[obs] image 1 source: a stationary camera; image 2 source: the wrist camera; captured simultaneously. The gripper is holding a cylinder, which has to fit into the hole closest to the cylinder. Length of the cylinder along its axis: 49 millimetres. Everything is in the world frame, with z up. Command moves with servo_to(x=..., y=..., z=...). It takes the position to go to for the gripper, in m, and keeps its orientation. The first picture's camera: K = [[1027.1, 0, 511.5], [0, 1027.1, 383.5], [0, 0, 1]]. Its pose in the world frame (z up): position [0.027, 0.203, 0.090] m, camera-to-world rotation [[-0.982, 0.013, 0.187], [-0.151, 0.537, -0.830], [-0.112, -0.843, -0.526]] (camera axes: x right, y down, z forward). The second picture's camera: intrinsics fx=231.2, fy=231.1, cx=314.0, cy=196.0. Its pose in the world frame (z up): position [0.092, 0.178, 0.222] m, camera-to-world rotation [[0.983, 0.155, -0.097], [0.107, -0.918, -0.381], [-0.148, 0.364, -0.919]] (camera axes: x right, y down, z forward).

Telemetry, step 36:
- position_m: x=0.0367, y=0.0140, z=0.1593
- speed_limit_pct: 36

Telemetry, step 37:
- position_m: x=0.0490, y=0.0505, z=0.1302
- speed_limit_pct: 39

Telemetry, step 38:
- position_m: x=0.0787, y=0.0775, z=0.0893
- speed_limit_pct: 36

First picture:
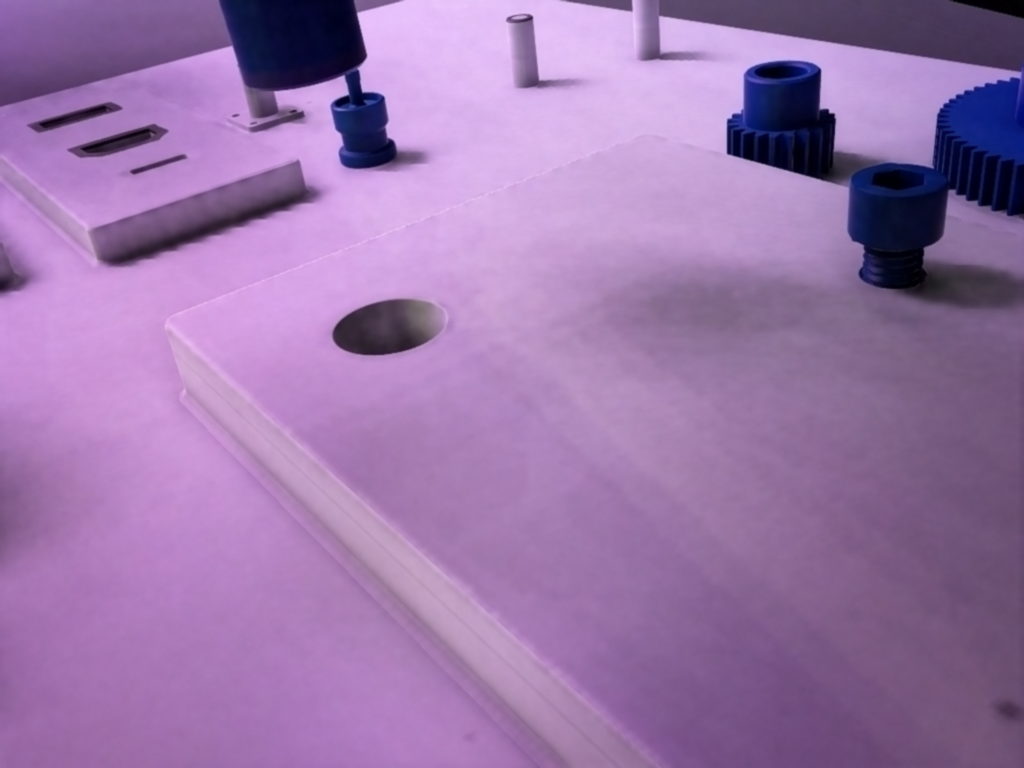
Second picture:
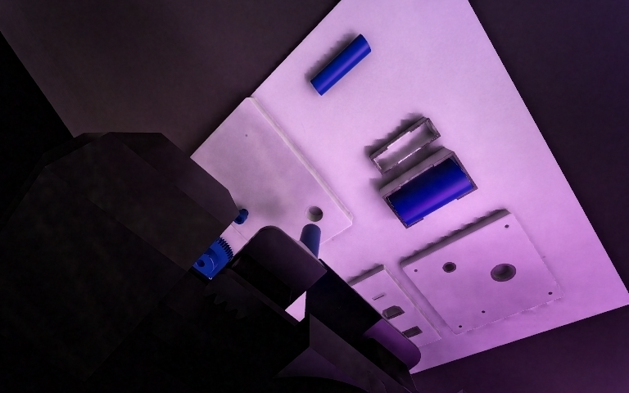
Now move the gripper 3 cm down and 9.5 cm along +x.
servo_to(x=0.1737, y=0.0775, z=0.0593)

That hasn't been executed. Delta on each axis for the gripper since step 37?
x=0.0297, y=0.0270, z=-0.0409

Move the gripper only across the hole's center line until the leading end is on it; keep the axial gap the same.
servo_to(x=0.0754, y=0.0747, z=0.0893)
